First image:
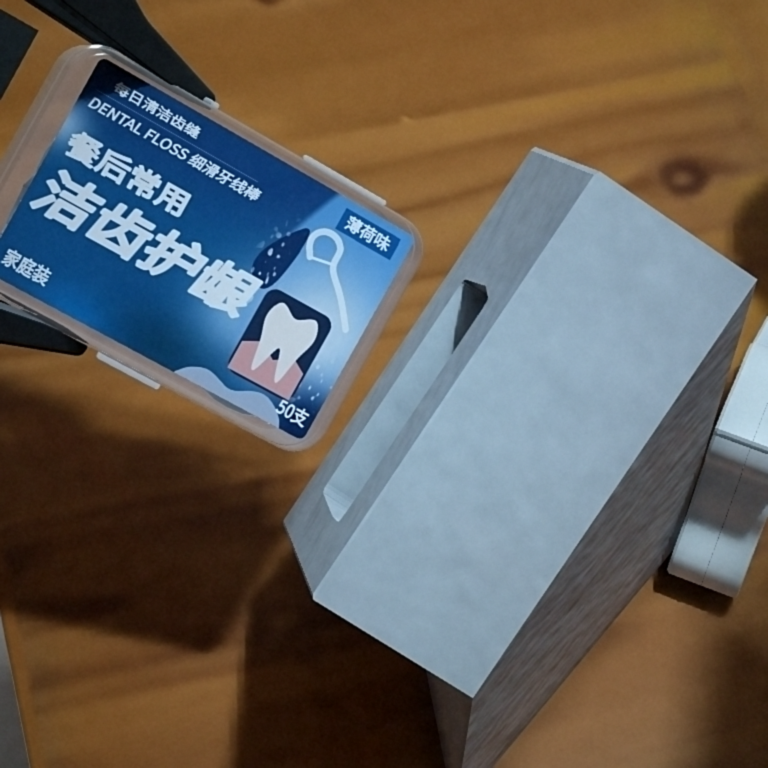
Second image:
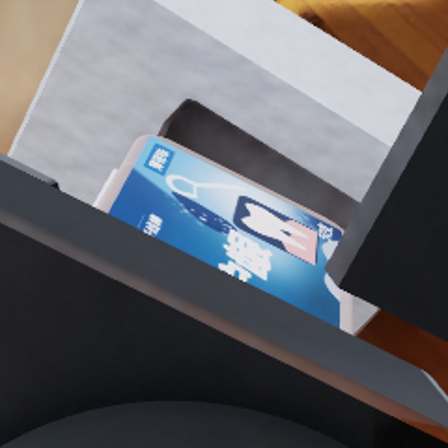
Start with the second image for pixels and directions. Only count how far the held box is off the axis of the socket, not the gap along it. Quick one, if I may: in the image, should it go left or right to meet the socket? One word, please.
right

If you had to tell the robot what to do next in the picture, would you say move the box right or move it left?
I'd say move it right.

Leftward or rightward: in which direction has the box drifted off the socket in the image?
Leftward

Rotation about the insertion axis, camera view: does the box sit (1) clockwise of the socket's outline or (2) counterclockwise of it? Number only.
2

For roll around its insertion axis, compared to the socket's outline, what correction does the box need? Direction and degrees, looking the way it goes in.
Clockwise 4°

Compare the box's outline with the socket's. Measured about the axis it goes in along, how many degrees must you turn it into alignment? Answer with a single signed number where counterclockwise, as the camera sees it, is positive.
-4 degrees

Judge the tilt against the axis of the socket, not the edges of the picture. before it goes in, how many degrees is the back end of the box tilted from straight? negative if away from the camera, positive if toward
+5°

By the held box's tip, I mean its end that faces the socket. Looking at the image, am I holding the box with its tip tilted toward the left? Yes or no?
Yes

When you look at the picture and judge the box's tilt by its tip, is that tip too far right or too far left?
The tip is too far left.

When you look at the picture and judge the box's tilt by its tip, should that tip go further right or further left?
The tip should go further right.
